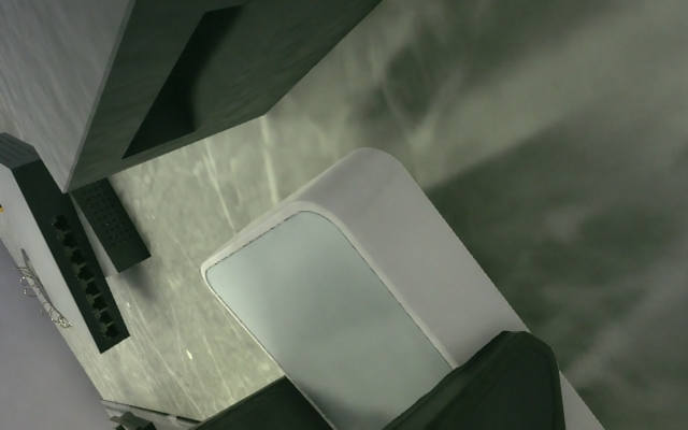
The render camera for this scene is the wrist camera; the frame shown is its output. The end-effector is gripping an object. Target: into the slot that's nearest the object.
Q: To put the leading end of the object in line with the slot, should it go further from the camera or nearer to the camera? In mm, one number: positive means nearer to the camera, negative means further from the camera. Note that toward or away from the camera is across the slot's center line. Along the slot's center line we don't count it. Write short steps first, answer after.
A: Leading end at [269, 211], slot at [198, 90]
Gap along the axis ≈ 33.7 mm
Pushed straight in, it lands at [198, 89]
Its miss has a component of 0.4 px nearer to the camera
Scale that way ≈ 1.26 px/mm
Offset = 0.4 / 1.26 = 0.3 mm
Final answer: -0.3

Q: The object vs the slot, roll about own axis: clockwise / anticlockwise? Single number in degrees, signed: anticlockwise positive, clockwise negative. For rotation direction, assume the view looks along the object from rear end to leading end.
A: -2

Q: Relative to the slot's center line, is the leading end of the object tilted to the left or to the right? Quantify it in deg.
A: left, 9°

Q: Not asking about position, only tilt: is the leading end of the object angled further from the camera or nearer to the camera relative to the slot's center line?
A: nearer

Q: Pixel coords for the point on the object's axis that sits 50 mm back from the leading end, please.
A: [392, 358]

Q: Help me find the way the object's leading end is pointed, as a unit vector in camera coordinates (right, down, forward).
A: [-0.62, -0.77, -0.15]

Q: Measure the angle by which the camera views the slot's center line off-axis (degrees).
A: 74°
